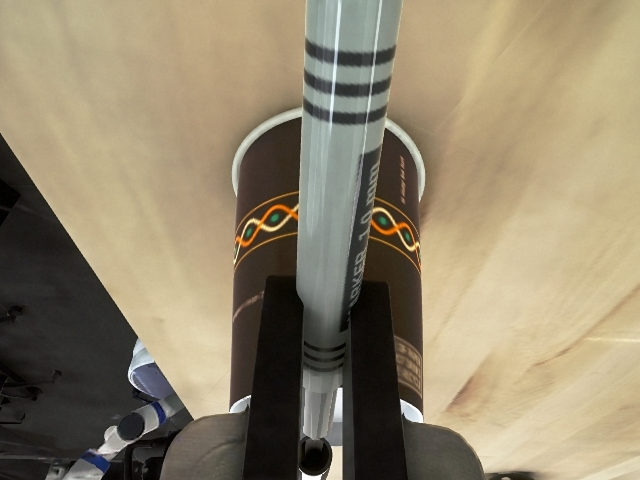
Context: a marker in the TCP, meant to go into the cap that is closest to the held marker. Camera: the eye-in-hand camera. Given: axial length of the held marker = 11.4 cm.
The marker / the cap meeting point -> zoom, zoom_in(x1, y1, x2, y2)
zoom_in(210, 300, 390, 480)
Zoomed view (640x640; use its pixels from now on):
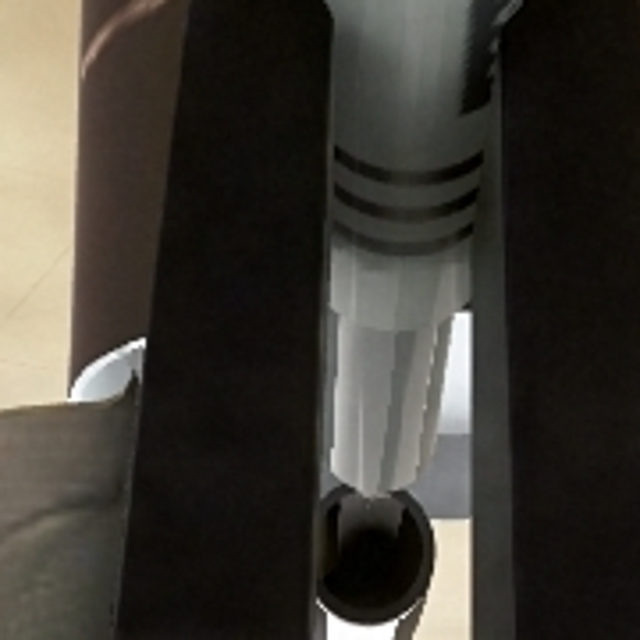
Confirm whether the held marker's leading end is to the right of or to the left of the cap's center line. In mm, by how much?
0.7 mm left
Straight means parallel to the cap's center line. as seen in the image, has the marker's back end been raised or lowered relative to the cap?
it's been raised.
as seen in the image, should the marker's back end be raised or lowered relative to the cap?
it should be lowered.
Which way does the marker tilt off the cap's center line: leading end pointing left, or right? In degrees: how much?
0.1° right
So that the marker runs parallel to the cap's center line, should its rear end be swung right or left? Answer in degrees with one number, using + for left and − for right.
-0.1
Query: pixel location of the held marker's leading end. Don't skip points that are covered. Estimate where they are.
[377, 434]
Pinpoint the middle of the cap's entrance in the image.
[368, 548]
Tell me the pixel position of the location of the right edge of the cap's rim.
[423, 549]
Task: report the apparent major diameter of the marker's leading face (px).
117
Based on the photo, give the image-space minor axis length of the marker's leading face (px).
113
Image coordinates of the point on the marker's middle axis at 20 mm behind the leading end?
[389, 296]
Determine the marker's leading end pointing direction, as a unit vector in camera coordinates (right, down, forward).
[-0.05, 0.75, 0.66]
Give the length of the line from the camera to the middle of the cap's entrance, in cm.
16.1 cm
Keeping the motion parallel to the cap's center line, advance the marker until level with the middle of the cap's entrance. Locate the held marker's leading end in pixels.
[361, 551]
